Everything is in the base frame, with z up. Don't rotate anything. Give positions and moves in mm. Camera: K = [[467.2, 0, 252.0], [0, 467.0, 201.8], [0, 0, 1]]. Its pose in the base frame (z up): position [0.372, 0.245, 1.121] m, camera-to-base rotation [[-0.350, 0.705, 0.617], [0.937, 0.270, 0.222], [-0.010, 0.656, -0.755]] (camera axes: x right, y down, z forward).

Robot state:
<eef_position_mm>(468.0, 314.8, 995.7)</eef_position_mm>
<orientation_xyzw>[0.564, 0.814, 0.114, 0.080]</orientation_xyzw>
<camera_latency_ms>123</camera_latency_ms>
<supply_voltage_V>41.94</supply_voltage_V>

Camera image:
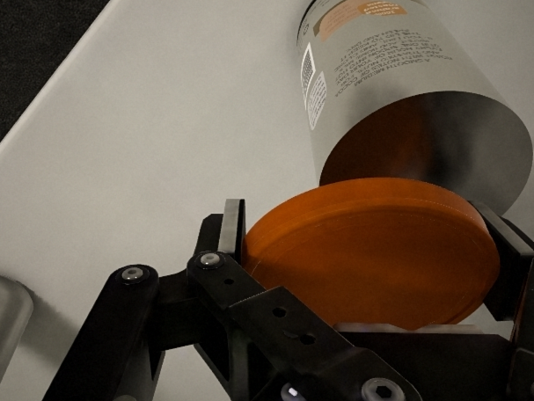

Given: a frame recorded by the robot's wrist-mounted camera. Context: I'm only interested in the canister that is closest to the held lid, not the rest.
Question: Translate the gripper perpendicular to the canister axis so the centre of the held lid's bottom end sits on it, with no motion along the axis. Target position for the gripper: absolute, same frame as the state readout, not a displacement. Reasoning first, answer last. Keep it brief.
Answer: Now at (468.0, 314.8, 995.7)
Move by (-16.2, 22.1, 0.0)
x: 468.0 - 16.2 = 451.8
y: 314.8 + 22.1 = 336.9
z: 995.7 + 0.0 = 995.7
Answer: (451.8, 336.9, 995.7)
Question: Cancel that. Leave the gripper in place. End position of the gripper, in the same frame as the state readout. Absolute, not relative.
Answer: (468.0, 314.8, 995.7)
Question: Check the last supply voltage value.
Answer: 41.94 V
